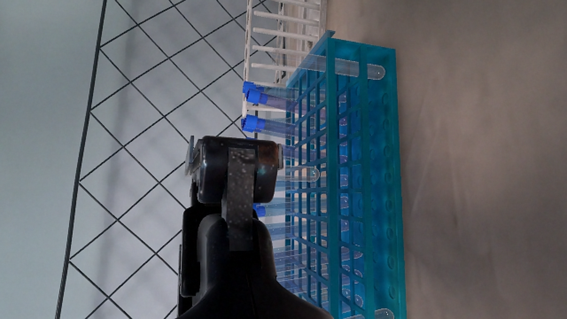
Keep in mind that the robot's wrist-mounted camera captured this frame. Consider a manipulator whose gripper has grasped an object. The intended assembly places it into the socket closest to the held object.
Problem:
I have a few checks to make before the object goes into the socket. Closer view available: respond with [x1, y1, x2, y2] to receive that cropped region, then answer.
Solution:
[260, 110, 360, 210]
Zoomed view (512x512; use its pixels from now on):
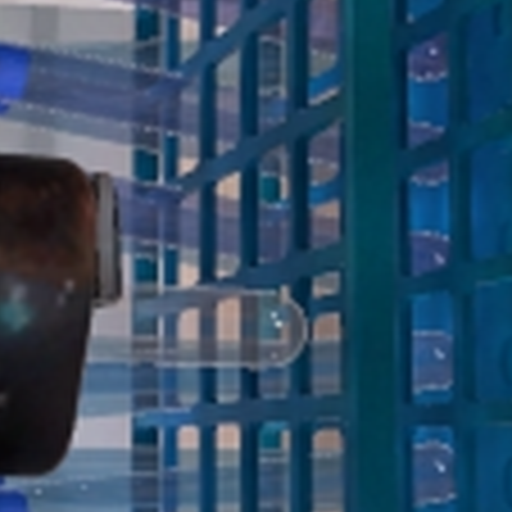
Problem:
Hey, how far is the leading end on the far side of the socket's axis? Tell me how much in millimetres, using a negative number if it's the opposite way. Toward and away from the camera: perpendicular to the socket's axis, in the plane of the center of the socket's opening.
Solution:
2.9
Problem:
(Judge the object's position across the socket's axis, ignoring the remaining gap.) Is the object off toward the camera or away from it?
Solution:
away
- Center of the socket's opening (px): (320, 332)
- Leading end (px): (302, 330)
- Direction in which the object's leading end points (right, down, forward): [0.94, 0.06, 0.33]
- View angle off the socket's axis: 66 degrees
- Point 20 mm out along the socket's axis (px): (195, 329)
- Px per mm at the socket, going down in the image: 6.6
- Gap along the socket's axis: 1.6 mm
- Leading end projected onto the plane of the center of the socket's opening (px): (312, 331)
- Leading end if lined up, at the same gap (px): (310, 332)
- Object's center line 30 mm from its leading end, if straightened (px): (115, 325)
